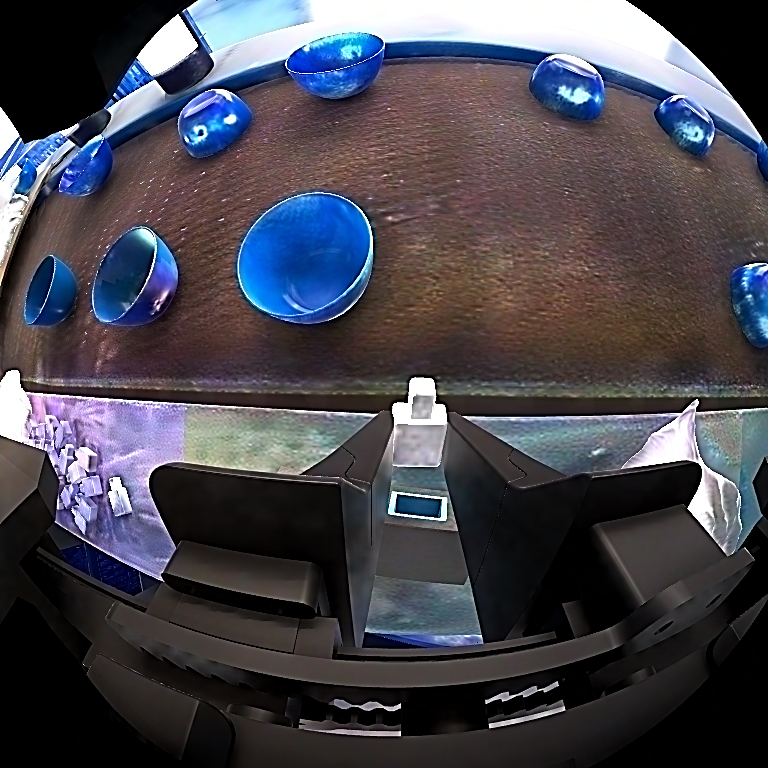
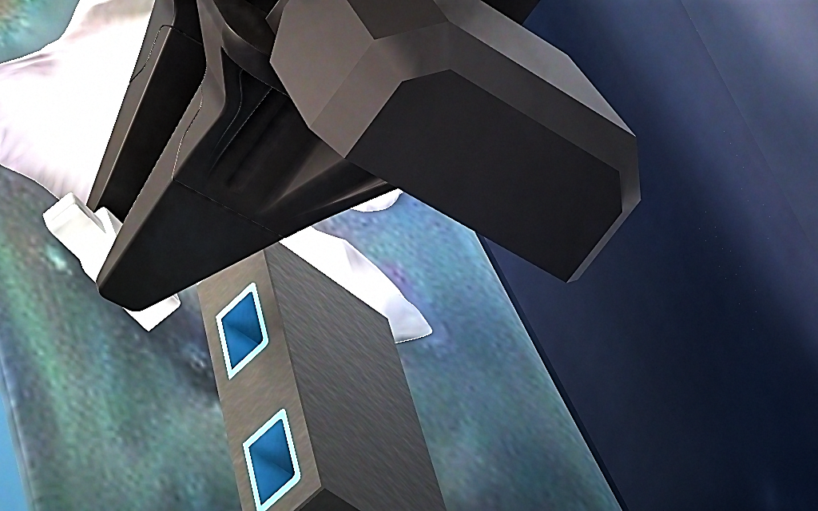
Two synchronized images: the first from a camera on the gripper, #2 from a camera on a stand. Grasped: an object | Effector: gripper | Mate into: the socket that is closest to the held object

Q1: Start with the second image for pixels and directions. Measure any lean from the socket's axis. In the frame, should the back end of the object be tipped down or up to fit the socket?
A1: down
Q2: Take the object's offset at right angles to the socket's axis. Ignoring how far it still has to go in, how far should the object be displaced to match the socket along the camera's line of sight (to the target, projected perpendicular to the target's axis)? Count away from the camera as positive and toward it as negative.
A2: +2.1 mm
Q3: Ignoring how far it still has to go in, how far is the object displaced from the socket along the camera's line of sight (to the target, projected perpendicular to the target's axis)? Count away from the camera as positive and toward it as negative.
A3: -2.1 mm
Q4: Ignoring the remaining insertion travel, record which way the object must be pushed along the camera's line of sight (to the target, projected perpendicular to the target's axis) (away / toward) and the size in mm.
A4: Away, 2.1 mm
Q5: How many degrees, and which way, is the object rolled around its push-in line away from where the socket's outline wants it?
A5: 7° counterclockwise.
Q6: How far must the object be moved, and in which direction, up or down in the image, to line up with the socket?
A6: 4.4 mm up
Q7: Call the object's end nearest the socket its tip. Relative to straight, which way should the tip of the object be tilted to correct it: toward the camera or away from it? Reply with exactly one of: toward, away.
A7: toward
